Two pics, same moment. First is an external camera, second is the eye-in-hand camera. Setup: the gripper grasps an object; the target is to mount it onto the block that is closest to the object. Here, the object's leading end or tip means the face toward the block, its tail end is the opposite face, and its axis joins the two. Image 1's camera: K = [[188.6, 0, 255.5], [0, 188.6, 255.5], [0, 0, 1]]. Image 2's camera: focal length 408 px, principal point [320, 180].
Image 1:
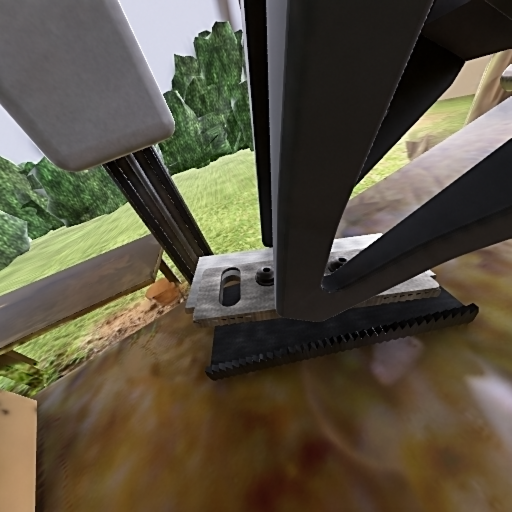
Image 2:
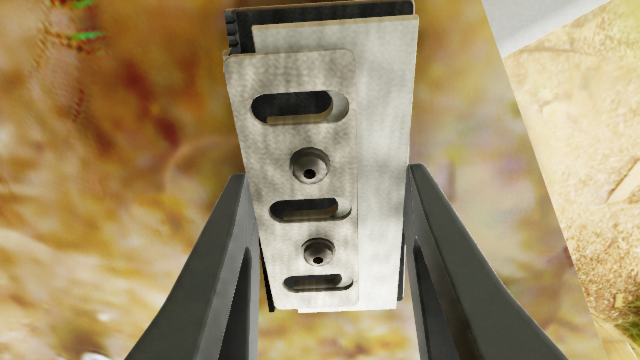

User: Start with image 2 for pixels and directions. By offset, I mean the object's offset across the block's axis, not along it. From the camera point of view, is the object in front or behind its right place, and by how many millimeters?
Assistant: In front, 2.1 mm
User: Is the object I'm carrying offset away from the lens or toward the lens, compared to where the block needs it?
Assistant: It's offset toward the lens.
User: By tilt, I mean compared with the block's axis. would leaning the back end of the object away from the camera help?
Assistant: no
